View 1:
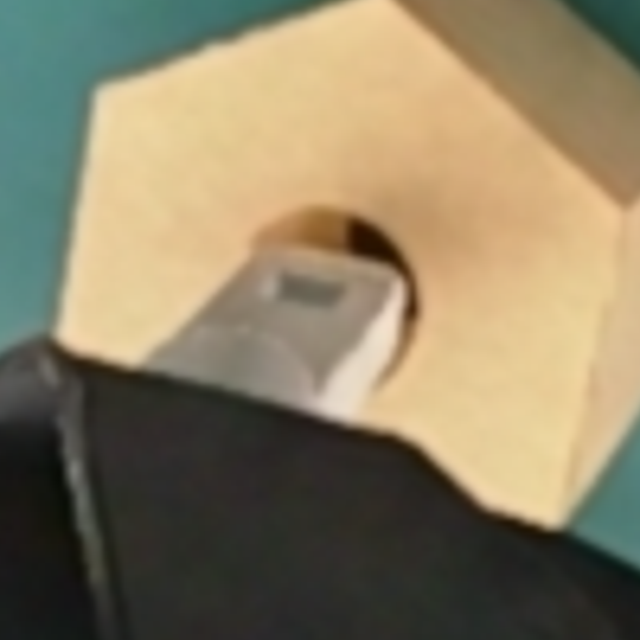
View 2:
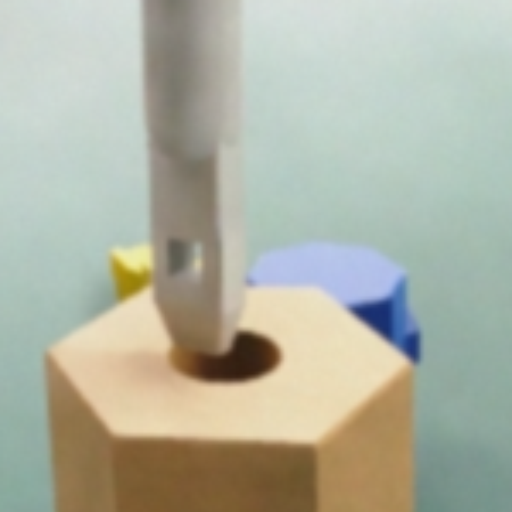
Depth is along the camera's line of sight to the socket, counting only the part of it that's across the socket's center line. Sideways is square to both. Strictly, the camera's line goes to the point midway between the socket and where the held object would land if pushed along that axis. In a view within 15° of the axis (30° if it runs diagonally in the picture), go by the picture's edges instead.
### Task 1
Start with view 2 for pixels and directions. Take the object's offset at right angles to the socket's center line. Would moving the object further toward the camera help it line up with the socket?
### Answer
No
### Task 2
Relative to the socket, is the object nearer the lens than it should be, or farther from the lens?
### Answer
Nearer
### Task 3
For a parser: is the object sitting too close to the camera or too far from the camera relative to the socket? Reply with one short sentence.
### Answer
It is too close to the camera.
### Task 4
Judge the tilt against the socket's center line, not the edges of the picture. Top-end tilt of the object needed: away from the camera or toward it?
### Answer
The top end needs tilting 8° toward the camera.
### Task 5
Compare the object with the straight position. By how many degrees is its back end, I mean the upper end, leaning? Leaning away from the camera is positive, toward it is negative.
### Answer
+8°
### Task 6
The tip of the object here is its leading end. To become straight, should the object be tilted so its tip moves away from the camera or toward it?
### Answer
It should be tilted so its tip moves away from the camera.
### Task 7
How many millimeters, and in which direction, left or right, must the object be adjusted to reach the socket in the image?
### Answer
2.4 mm, right
